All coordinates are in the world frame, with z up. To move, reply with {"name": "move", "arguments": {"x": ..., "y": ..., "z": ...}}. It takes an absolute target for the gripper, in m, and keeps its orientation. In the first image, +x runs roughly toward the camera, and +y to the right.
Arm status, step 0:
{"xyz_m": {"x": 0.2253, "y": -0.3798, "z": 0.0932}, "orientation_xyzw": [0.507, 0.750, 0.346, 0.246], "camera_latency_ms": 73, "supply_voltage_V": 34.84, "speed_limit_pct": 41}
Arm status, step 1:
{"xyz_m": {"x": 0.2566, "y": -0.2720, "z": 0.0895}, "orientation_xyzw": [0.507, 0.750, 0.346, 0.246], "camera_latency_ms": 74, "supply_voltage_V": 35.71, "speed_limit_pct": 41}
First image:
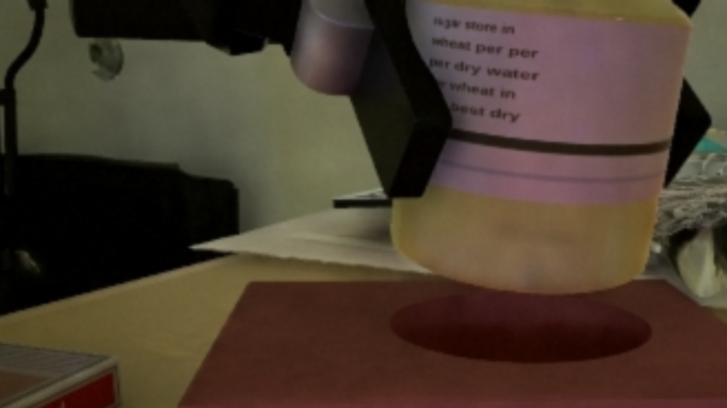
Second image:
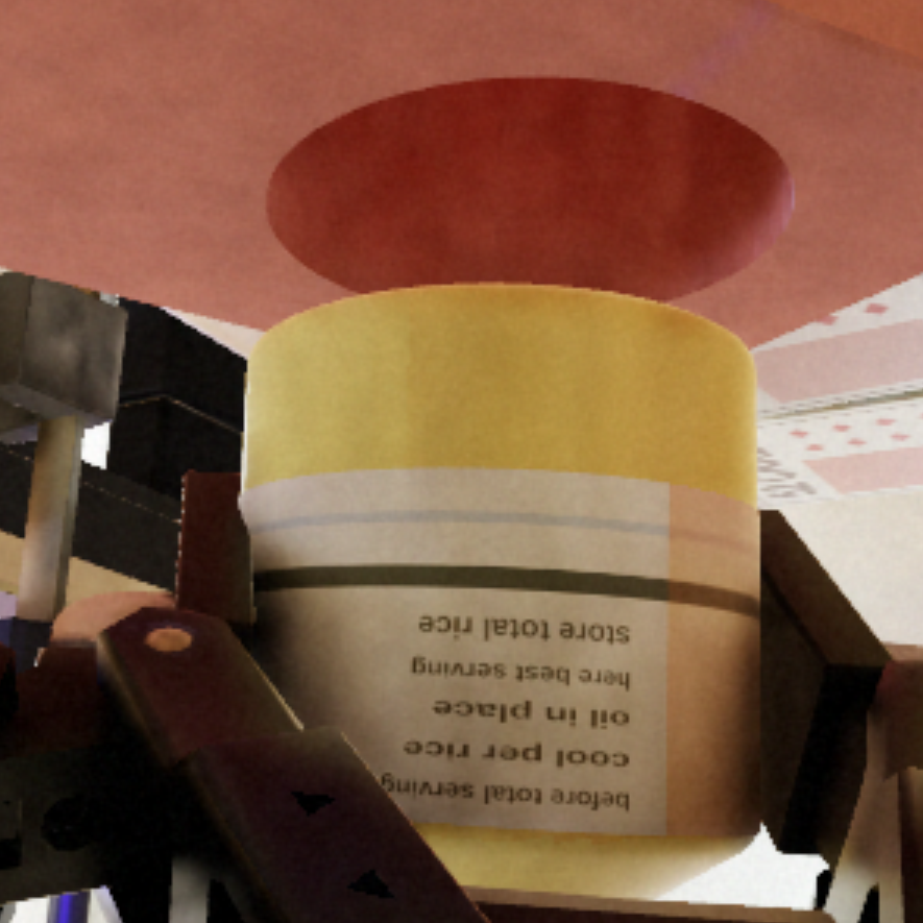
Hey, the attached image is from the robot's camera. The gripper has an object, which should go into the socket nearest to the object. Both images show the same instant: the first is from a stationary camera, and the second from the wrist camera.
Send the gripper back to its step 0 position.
{"name": "move", "arguments": {"x": 0.2253, "y": -0.3798, "z": 0.0932}}

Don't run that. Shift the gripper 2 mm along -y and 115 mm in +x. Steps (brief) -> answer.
Now at {"x": 0.2566, "y": -0.2720, "z": 0.0895}
Move by {"x": 0.1150, "y": -0.0020, "z": 0.0000}
x: 0.2566 + 0.1150 = 0.3716
y: -0.2720 - 0.0020 = -0.2740
z: 0.0895 + 0.0000 = 0.0895
Answer: {"name": "move", "arguments": {"x": 0.3716, "y": -0.2740, "z": 0.0895}}

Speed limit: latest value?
41%
